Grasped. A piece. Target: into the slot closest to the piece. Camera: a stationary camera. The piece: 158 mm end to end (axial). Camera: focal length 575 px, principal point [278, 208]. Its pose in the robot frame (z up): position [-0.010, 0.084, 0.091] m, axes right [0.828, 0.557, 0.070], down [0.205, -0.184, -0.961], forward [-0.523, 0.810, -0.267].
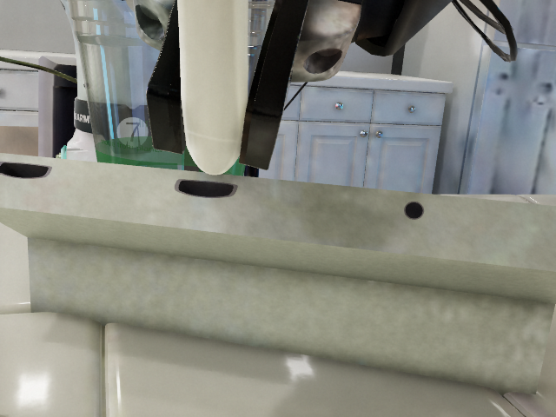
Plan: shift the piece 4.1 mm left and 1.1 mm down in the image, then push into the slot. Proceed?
Not yet. Swing the piece's back end 14° left, pivoting on its leading end. Then make that move, and slide it straight in.

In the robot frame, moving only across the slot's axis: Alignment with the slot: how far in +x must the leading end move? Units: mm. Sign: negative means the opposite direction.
-3.2

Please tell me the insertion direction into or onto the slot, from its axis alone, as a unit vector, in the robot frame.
[-0.29, 0.77, -0.57]

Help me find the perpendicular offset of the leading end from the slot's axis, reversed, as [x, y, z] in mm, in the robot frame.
[-3.2, -2.4, -1.5]

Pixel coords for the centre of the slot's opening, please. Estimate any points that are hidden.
[205, 189]

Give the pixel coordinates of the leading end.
[213, 172]

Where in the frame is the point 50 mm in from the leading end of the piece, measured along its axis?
[213, 55]

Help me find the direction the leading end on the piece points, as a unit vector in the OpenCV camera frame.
[-0.11, 0.34, 0.94]

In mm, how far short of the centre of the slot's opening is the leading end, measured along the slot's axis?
8.1 mm

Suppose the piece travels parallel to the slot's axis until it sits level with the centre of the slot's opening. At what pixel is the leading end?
[220, 184]

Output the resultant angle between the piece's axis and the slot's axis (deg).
14°
